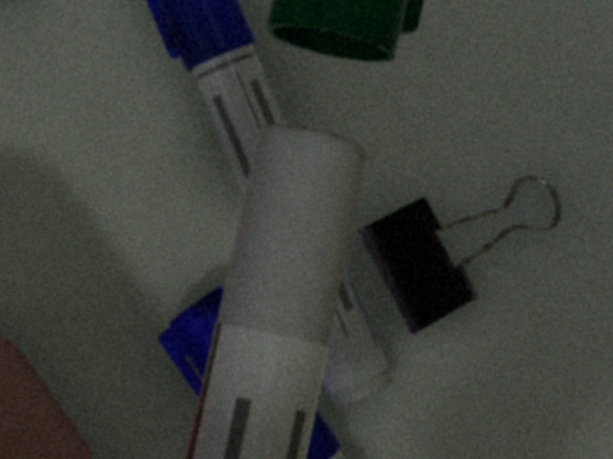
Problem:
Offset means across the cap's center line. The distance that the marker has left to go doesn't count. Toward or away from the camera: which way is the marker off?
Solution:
Away from the camera
